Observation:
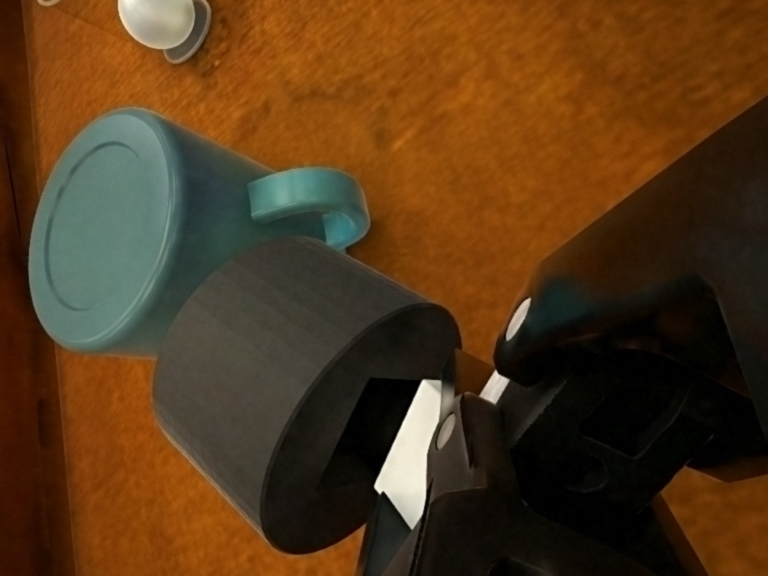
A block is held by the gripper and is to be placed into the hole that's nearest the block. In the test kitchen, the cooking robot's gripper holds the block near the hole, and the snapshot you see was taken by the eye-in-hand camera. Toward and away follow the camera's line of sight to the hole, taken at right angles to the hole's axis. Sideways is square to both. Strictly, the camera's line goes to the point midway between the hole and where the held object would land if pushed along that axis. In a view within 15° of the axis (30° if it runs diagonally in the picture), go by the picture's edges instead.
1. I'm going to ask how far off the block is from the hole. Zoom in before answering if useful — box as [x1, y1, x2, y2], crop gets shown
[210, 236, 550, 576]
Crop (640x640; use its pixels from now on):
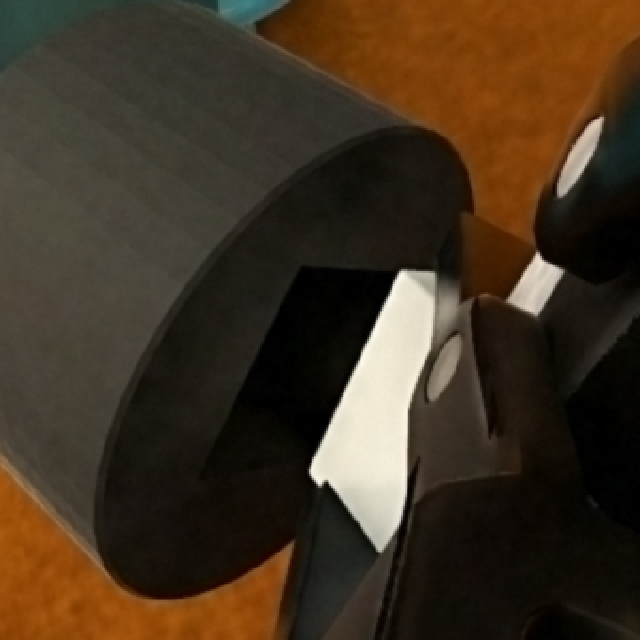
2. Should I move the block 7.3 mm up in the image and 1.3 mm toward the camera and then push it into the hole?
No. That move goes the wrong way. Tilt the block's tail end 8° up in the image and 12° away from the camera, pivoting on its leading end. Twist it 7° clockwise, as seen from its tail end. Move the block 7.3 mm down in the image and 1.3 mm toward the camera. Then push it straight in.
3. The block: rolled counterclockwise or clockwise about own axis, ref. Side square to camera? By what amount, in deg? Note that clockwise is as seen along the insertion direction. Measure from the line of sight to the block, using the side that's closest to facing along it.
28° counterclockwise
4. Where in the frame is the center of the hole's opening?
x=314, y=369
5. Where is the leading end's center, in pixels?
x=433, y=371
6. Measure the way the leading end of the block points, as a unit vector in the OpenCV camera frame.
[-0.55, -0.41, 0.72]
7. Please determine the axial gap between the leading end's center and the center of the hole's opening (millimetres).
11.0
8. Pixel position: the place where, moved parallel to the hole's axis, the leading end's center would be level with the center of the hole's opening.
x=356, y=317
